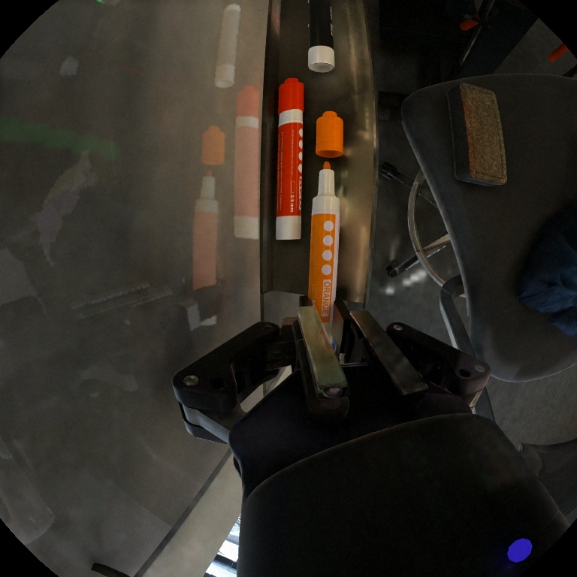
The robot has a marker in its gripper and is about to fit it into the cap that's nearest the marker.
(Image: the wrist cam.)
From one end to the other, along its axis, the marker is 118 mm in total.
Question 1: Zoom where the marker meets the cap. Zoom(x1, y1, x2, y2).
zoom(290, 120, 390, 220)
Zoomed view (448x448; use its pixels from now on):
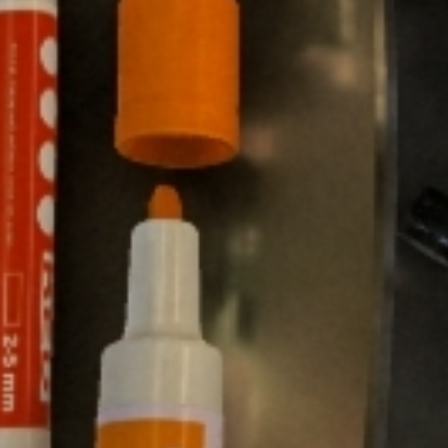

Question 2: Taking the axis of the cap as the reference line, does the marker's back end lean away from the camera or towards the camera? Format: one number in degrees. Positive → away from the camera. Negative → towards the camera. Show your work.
If it were straight, the marker would be seen about 74° from end-on
It's seen about 68° from end-on
Its back end leans 74 - 68 = 6° towards the camera, so its leading end points away from the camera
Answer: -6

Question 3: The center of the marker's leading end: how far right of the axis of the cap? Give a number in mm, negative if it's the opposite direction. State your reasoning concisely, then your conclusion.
Leading end at [165, 188], cap at [177, 150]
Gap along the axis ≈ 7.3 mm
Pushed straight in, it lands at [166, 141]
Its miss has a component of 11.0 px left
Scale that way ≈ 6.92 px/mm
Offset = 11.0 / 6.92 = 1.6 mm
Answer: -1.6

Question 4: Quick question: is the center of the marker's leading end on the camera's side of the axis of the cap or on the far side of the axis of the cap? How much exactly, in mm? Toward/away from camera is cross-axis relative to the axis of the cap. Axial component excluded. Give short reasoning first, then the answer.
Leading end at [165, 188], cap at [177, 150]
Gap along the axis ≈ 7.3 mm
Pushed straight in, it lands at [166, 141]
Its miss has a component of 8.8 px towards the camera
Scale that way ≈ 2.05 px/mm
Offset = 8.8 / 2.05 = 4.3 mm
Answer: 4.3 mm to the camera's side

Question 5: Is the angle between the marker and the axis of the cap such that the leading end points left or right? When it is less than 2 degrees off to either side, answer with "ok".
ok

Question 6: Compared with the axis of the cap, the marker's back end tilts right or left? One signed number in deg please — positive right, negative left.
1
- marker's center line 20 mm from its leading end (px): [165, 319]
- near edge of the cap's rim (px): [177, 135]
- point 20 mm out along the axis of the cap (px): [175, 279]
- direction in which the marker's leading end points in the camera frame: [0.03, -0.99, -0.12]
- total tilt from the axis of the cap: 6 degrees
